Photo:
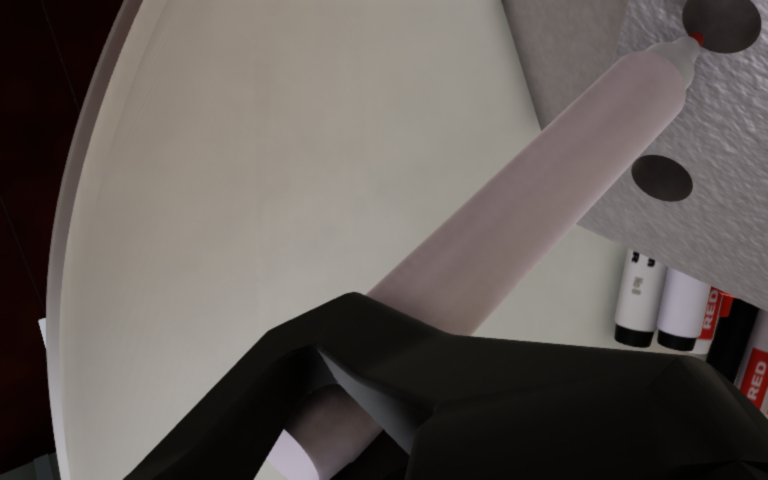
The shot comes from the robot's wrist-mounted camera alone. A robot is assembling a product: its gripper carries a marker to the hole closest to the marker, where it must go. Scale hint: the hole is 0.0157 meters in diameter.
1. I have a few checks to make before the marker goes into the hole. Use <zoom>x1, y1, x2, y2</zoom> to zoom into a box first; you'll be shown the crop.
<zoom>488, 0, 768, 280</zoom>
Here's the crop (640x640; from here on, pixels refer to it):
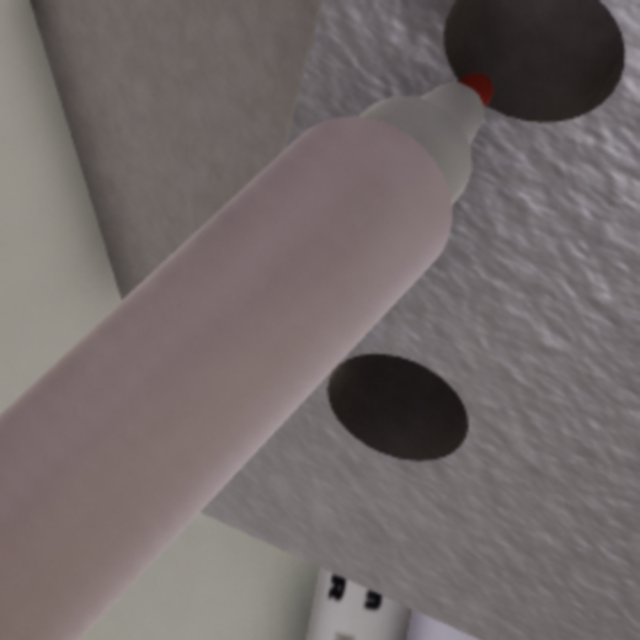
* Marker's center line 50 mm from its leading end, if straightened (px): [250, 465]
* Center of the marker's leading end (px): [485, 80]
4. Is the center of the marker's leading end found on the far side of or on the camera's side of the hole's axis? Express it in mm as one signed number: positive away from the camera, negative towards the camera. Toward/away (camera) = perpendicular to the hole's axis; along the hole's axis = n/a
+2.7
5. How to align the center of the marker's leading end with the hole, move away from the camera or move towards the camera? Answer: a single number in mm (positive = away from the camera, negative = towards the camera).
-2.7
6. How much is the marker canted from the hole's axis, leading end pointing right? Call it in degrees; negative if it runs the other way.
+8
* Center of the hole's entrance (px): [532, 48]
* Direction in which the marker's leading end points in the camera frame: [0.63, -0.55, 0.55]
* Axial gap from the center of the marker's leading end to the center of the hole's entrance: 3.1 mm
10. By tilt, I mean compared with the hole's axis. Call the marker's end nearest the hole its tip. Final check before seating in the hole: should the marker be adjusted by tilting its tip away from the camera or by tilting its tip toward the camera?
It should be adjusted by tilting its tip 8° toward the camera.
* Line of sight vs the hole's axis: 39°
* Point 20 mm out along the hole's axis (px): [448, 188]
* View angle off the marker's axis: 33°
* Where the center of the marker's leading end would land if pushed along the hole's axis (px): [497, 60]
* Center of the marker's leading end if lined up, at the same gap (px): [519, 69]
